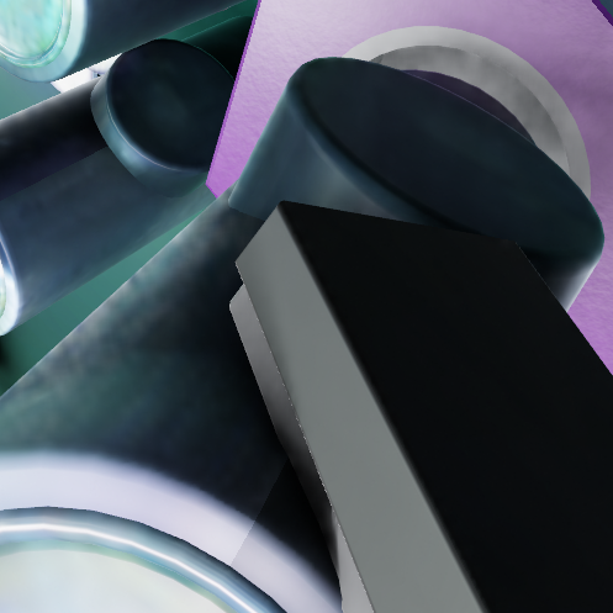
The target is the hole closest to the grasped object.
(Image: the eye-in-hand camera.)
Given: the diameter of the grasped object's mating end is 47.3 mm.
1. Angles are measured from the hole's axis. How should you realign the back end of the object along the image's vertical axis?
Tilt it down
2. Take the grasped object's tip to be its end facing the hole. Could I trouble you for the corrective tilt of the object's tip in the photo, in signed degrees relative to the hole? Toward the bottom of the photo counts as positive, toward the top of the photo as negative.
-5°
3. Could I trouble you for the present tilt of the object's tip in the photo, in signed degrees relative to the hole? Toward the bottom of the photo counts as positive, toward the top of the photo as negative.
+5°
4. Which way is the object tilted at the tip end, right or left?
Left
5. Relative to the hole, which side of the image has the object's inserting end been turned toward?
Left
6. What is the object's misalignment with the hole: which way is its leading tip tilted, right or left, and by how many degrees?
Left, 7 degrees
